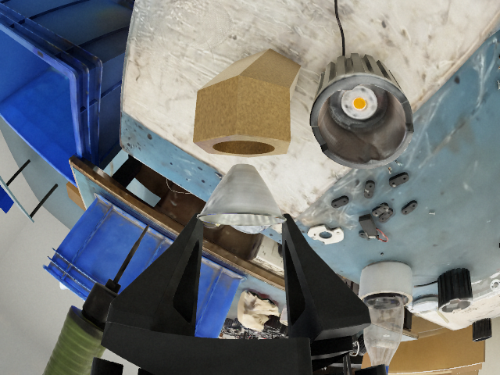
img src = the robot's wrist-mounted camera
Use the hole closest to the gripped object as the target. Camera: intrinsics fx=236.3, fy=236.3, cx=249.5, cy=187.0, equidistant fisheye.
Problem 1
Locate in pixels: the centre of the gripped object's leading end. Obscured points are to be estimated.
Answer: (243, 167)
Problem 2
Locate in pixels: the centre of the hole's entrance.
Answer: (243, 148)
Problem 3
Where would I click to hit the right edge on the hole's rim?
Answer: (274, 149)
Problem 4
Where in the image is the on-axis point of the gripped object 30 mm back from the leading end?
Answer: (241, 219)
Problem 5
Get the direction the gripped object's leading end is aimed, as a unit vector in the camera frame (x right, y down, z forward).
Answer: [0.03, -0.96, 0.27]
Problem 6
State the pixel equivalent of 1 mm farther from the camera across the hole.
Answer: 0.4
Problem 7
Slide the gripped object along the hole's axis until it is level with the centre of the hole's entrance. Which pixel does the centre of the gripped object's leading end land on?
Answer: (244, 147)
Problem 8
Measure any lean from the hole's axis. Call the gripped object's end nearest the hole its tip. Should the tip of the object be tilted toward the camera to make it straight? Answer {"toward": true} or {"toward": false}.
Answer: {"toward": true}
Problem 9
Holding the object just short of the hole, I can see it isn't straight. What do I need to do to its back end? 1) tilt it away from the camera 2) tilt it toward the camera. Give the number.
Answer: 1
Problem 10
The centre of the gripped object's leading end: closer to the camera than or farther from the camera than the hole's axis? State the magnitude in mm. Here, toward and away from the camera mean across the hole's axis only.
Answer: Unclear from this view: probably between 7.0 mm closer and 5.0 mm farther. A closer look or another angle would help.
